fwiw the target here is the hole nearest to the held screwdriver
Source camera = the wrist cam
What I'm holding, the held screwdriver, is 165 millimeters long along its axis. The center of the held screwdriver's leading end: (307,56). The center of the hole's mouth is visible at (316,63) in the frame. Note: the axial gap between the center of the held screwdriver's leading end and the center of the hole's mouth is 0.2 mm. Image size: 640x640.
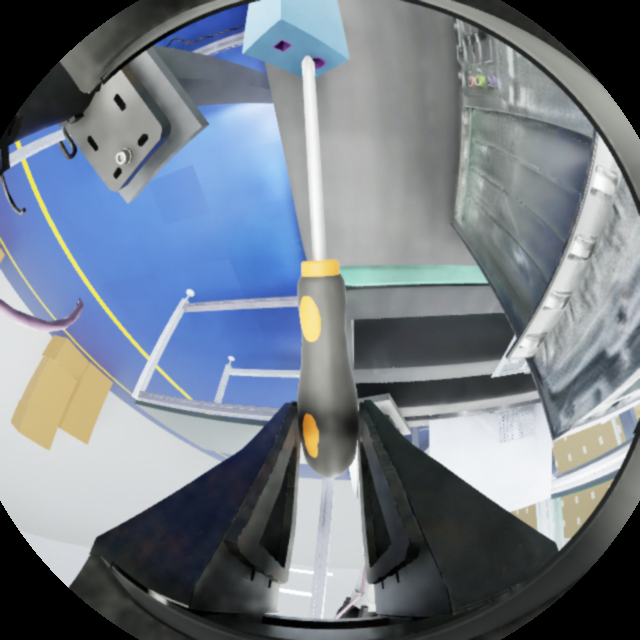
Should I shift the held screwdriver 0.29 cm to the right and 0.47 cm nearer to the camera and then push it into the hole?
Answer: No. That move goes the wrong way. Shift the held screwdriver 0.29 cm to the right and 0.47 cm further from the camera. Then slide it straight in.
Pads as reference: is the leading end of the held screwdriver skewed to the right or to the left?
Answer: Left
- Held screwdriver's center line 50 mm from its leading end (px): (314,167)
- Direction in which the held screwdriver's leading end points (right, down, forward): [-0.06, -0.97, -0.25]
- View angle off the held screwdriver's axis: 45°
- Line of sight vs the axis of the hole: 45°
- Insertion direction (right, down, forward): [-0.06, -0.97, -0.23]
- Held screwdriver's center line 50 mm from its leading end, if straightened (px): (315,166)
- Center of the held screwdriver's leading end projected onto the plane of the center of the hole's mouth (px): (307,56)
